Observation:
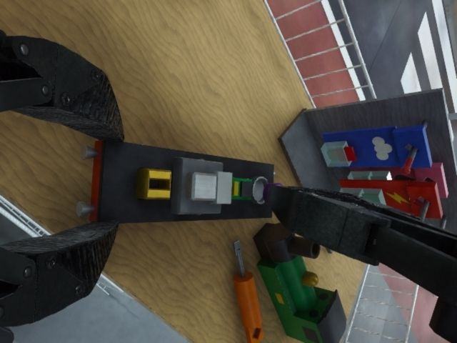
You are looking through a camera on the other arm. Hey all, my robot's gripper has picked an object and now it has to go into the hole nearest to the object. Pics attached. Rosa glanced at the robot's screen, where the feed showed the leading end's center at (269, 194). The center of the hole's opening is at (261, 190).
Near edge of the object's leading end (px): (262, 193)
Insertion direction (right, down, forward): [-0.71, 0.01, 0.70]
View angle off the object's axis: 51°
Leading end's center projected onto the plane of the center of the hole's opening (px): (262, 193)
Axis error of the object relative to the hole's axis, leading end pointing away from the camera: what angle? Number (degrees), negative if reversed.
1
